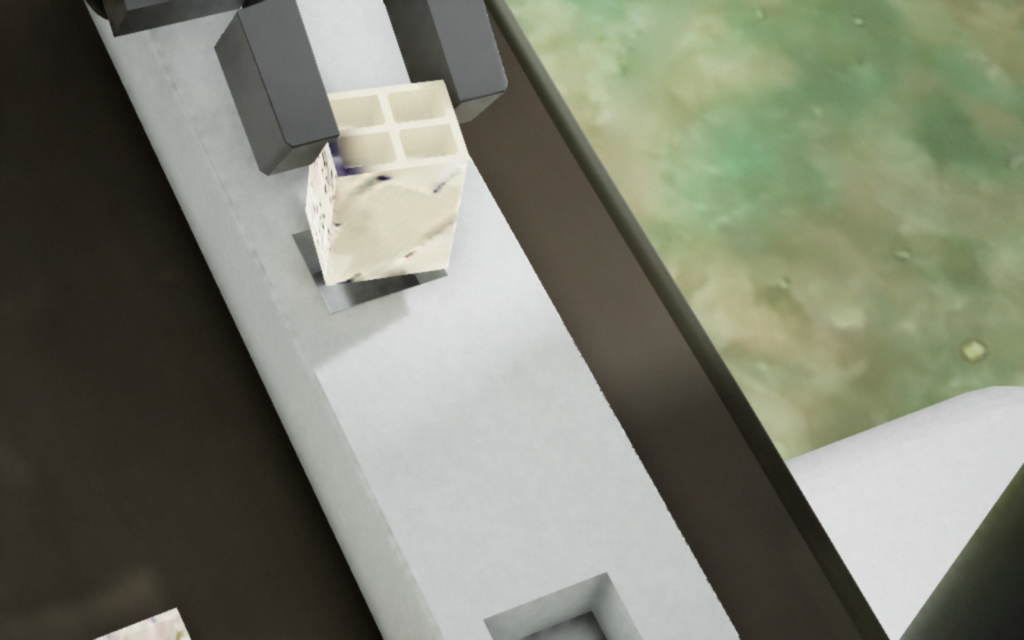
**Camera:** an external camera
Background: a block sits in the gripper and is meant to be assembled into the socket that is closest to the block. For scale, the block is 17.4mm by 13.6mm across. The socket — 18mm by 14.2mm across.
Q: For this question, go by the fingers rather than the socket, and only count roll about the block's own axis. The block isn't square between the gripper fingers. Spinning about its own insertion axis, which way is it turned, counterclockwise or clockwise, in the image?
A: clockwise

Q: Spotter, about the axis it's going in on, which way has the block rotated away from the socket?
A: Clockwise

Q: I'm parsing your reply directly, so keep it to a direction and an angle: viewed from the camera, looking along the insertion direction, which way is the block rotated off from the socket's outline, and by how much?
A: clockwise 10°

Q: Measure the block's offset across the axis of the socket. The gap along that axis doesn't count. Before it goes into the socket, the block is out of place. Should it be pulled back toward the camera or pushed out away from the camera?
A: Pushed out

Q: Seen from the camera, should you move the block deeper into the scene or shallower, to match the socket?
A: Deeper

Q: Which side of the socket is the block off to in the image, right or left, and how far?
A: Right, 1 mm

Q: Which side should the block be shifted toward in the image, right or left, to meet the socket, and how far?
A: Left, 1 mm

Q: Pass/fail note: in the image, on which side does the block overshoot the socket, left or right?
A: Right
